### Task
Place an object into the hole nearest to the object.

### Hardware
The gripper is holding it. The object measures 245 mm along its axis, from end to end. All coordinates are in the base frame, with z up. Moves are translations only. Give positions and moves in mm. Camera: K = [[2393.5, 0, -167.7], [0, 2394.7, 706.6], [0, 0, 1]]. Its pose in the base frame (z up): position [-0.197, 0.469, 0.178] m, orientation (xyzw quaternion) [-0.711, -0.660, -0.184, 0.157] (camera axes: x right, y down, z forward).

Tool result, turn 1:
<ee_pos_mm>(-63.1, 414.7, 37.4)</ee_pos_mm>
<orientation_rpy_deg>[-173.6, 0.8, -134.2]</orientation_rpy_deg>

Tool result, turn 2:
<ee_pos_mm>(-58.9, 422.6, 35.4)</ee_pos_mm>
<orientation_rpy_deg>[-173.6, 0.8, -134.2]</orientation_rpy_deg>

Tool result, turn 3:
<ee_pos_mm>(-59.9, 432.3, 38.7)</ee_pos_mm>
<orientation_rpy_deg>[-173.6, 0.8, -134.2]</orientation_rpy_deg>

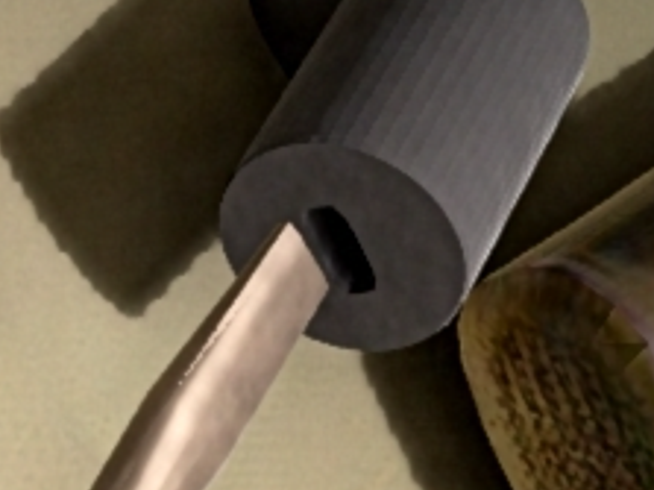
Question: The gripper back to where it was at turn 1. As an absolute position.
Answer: (-63.1, 414.7, 37.4)

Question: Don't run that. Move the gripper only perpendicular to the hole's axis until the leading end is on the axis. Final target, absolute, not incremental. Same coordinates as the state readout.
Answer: (-55.0, 435.1, 33.7)

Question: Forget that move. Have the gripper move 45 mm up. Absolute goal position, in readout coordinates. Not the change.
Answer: (-59.9, 432.3, 83.7)
